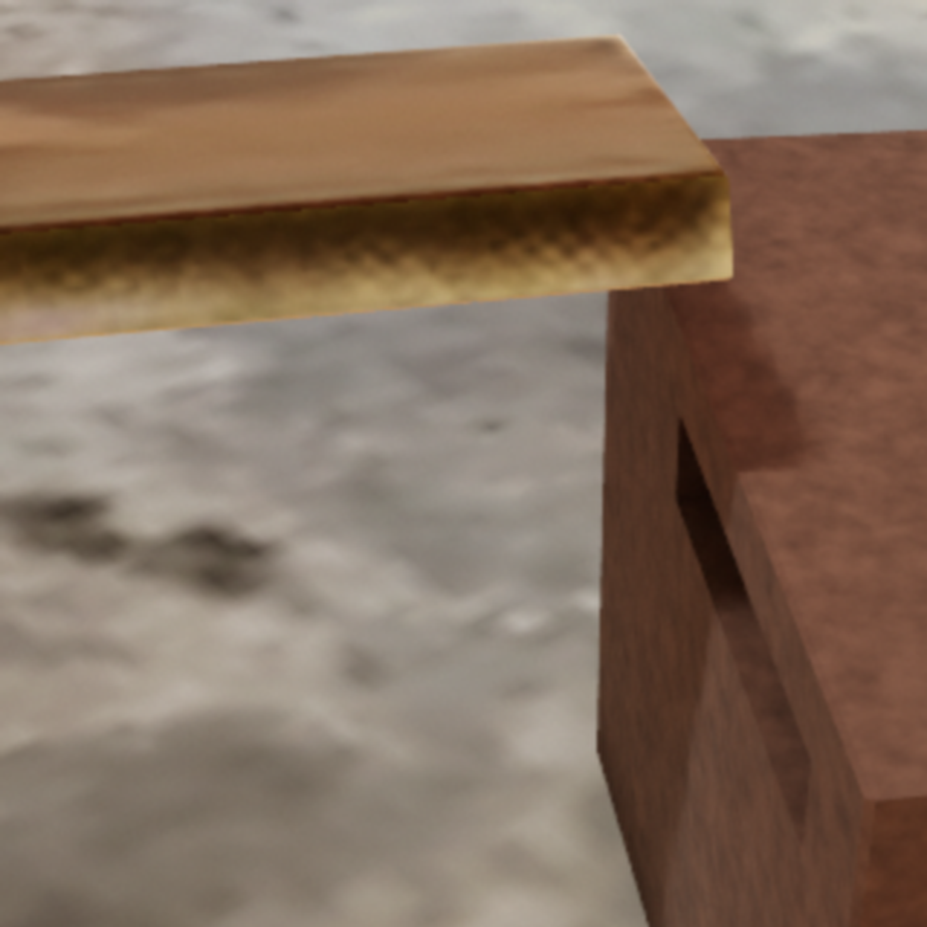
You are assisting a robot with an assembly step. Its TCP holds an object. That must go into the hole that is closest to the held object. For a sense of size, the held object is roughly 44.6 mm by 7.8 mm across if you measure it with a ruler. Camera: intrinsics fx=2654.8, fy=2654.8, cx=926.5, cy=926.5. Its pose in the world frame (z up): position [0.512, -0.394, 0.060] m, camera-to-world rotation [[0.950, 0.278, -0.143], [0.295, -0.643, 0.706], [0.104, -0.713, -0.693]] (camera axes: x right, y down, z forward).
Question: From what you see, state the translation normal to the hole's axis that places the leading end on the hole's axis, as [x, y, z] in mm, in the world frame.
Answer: [11.0, -16.8, -30.7]
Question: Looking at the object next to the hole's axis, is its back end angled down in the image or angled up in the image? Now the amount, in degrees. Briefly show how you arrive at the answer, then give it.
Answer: Leading end at (680, 146)
30 mm back along its center line: (286, 178)
If it were straight, that would be at (284, 163)
The difference has a component of 14.5 px down in the image
At about 13.97 px/mm, that's 14.5 / 13.97 = 1.0 mm
Its back end leans asin(1.0 / 30) = 2° that way, so its leading end points up in the image
So: Down, 2 degrees
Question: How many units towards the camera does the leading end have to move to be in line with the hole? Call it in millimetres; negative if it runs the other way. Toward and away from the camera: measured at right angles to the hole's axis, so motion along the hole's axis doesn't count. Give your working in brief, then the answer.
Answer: Leading end at (680, 146), hole at (737, 618)
Gap along the axis ≈ 1.6 mm
Pushed straight in, it lands at (700, 145)
Its miss has a component of 1.0 px closer to the camera
Scale that way ≈ 2.69 px/mm
Offset = 1.0 / 2.69 = 0.4 mm
So: -0.4
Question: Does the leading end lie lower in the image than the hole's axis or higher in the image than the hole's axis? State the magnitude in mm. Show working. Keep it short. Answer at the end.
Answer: Leading end at (680, 146), hole at (737, 618)
Gap along the axis ≈ 1.6 mm
Pushed straight in, it lands at (700, 145)
Its miss has a component of 474.4 px up in the image
Scale that way ≈ 12.92 px/mm
Offset = 474.4 / 12.92 = 36.7 mm
So: Higher, 36.7 mm
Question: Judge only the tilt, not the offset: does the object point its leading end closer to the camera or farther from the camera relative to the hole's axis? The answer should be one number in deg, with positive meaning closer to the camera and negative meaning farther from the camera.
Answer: 1
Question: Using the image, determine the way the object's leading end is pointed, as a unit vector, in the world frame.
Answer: [0.83, 0.55, 0.04]
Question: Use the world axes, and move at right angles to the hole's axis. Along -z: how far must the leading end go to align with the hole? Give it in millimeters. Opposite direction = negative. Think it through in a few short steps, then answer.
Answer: Move down in the image ≈ 36.7 mm, along [0.30, -0.46, -0.83]
Move farther from the camera ≈ 0.4 mm, along [-0.46, 0.70, -0.56]
z: 36.7 × -0.83 + 0.4 × -0.56 = -30.7 mm
So: 30.7
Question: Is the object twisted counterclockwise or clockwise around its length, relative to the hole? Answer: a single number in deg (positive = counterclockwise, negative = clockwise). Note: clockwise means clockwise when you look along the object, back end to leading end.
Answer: 14
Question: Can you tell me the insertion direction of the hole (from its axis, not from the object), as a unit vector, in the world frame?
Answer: [0.84, 0.55, 0.00]
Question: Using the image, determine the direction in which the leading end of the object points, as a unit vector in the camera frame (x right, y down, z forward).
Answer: [0.96, -0.15, 0.24]
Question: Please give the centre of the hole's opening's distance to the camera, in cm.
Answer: 21.6 cm
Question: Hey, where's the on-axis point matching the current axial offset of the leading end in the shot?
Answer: (718, 620)
